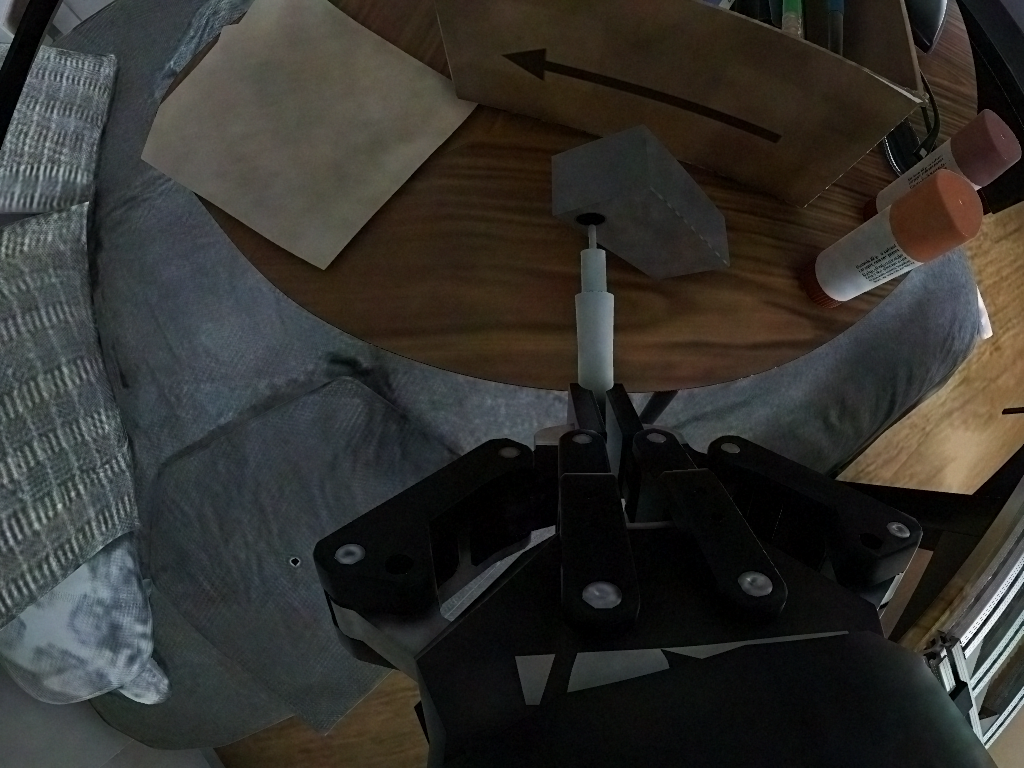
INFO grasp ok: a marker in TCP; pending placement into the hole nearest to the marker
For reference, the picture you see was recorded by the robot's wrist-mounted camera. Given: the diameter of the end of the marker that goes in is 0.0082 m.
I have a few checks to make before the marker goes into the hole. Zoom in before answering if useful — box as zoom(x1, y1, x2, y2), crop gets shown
zoom(530, 190, 650, 310)
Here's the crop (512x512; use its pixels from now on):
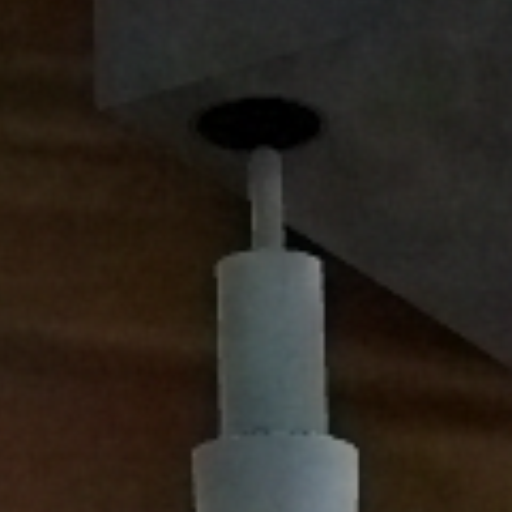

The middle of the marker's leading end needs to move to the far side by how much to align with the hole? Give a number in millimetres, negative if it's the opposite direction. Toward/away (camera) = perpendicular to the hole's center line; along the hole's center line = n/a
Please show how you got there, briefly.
Leading end at [264, 146], hole at [258, 125]
Gap along the axis ≈ 1.0 mm
Pushed straight in, it lands at [264, 134]
Its miss has a component of 9.6 px to the far side
Scale that way ≈ 5.28 px/mm
Offset = 9.6 / 5.28 = 1.8 mm
Answer: -1.8

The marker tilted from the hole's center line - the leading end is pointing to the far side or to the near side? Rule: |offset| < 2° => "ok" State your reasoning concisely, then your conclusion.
If it were straight, the marker would be seen about 65° from end-on
It's seen about 70° from end-on
Its back end leans 70 - 65 = 5° to the far side, so its leading end points to the near side
Answer: Near side
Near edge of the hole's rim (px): [257, 98]
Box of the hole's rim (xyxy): [196, 98, 320, 151]
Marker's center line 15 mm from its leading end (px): [270, 324]
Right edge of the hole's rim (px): [321, 124]
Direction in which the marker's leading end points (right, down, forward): [0.00, -1.00, 0.05]
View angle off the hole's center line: 65°
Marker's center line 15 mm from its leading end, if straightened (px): [270, 319]
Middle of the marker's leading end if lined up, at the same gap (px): [259, 137]
